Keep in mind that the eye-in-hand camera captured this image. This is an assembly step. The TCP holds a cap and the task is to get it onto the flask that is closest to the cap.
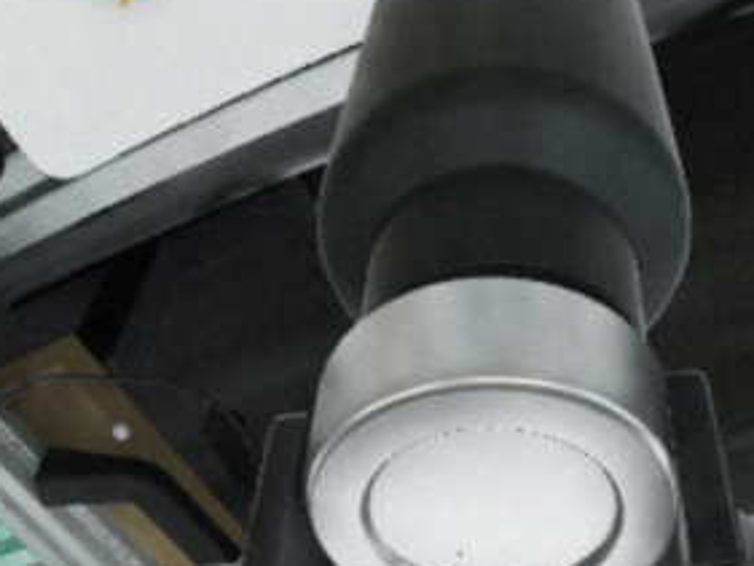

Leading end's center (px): (494, 416)
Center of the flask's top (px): (501, 383)
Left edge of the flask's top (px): (351, 380)
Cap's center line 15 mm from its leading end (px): (493, 486)
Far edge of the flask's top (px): (498, 484)
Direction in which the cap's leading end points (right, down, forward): [0.03, -0.74, 0.67]
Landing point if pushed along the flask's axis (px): (494, 393)
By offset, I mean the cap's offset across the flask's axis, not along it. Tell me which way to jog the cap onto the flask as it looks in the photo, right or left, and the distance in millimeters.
Right, 1.1 millimeters
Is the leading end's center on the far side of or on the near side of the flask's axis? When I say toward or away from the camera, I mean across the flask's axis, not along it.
Far side
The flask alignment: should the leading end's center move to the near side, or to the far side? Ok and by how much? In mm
2.4 mm to the near side
